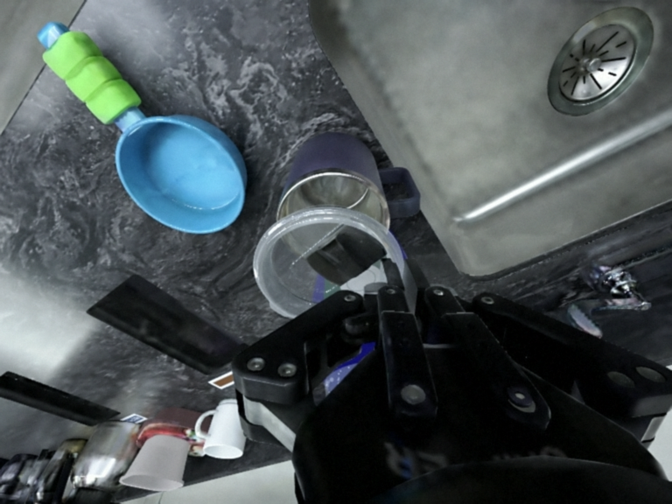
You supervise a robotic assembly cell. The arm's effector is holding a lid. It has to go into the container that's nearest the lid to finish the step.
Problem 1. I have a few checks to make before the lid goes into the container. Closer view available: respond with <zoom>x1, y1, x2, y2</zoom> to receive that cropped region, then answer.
<zoom>180, 90, 460, 370</zoom>
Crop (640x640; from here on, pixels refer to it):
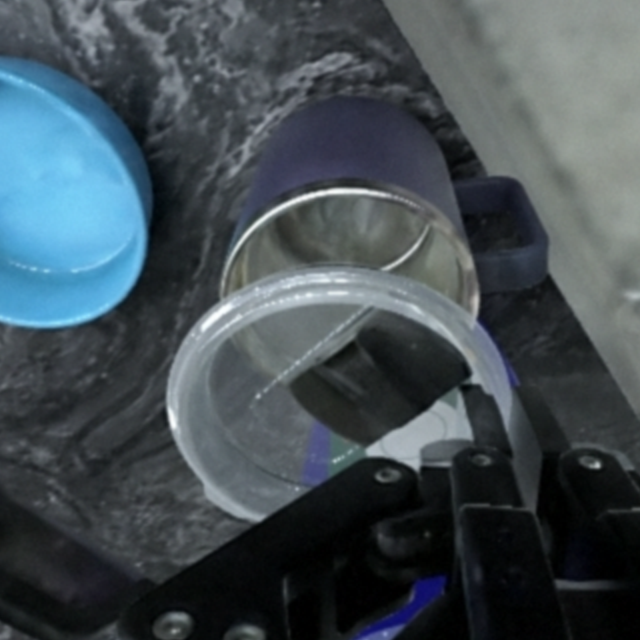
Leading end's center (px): [340, 387]
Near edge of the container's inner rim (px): [353, 197]
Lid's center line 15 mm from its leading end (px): [339, 422]
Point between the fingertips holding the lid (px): [495, 421]
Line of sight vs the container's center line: 34°
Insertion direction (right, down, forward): [0.01, -0.62, 0.78]
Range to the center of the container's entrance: 23.0 cm
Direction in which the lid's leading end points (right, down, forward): [0.01, -0.60, 0.80]
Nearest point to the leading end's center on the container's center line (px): [346, 410]
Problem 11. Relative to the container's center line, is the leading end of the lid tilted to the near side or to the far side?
Far side
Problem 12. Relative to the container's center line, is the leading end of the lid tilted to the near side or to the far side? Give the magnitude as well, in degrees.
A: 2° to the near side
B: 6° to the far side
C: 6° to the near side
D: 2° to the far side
D
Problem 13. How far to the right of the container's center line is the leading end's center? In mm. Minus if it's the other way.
-1.8
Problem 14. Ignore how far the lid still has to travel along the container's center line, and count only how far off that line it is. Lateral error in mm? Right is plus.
-1.8 mm
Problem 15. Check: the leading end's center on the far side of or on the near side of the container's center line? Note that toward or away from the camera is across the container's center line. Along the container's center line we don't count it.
Near side
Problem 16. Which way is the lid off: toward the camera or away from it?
Toward the camera, 8.8 mm.
